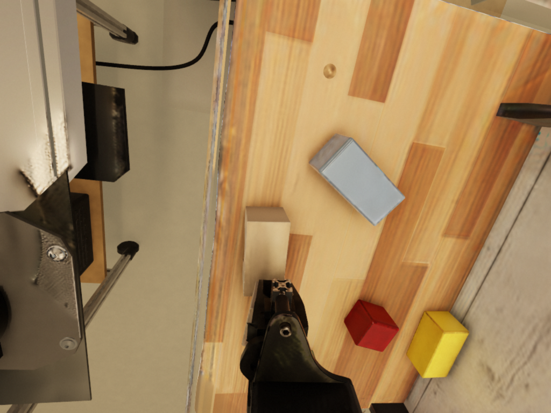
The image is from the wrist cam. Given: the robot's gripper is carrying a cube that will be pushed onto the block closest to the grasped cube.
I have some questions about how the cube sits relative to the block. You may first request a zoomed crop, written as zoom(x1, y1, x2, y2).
zoom(170, 110, 430, 370)
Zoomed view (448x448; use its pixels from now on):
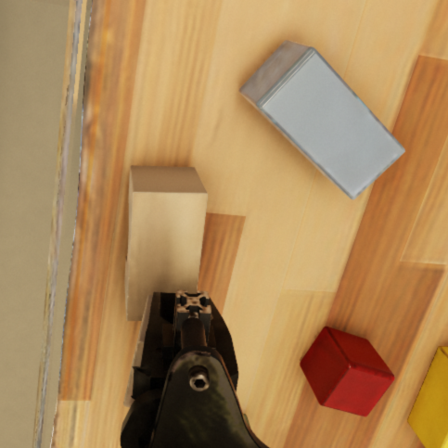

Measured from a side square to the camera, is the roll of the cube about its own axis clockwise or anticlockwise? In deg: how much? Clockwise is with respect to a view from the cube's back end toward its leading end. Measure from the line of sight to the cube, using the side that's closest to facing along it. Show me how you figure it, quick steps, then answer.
Across its leading end, its midline runs from [141, 323] to [208, 337]
Square to the camera, that would run from [140, 327] to [209, 333]
So it's rolled about 9° clockwise
Final answer: clockwise, 9°

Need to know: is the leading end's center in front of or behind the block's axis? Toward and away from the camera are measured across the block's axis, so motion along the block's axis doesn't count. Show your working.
Leading end at [174, 330], block at [165, 260]
Gap along the axis ≈ 6.0 mm
Pushed straight on, it lands at [173, 321]
Its miss has a component of 60.4 px away from the viewer
Scale that way ≈ 1.96 px/mm
Offset = 60.4 / 1.96 = 30.8 mm
Final answer: behind

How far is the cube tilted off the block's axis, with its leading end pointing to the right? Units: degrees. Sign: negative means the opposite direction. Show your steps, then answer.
Leading end at [174, 330]
10 mm back along its center line: [173, 347]
If it were straight, that would be at [178, 348]
The difference has a component of 4.3 px to the left
At about 2.52 px/mm, that's 4.3 / 2.52 = 1.7 mm
Its back end leans asin(1.7 / 10) = 10° that way, so its leading end points to the right
Final answer: 10

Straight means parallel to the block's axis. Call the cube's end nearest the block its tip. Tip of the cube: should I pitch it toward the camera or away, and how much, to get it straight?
Toward, 5°

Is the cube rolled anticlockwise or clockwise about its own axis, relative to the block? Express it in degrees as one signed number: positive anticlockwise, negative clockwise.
-8

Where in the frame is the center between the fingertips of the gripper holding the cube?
[173, 342]

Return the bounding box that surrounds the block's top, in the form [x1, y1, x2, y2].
[125, 191, 208, 322]

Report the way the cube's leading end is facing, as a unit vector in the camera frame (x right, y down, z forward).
[0.04, -0.31, 0.95]

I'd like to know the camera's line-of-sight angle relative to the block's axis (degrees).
34°

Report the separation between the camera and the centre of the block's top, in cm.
18.9 cm

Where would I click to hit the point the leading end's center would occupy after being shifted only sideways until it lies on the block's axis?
[167, 269]
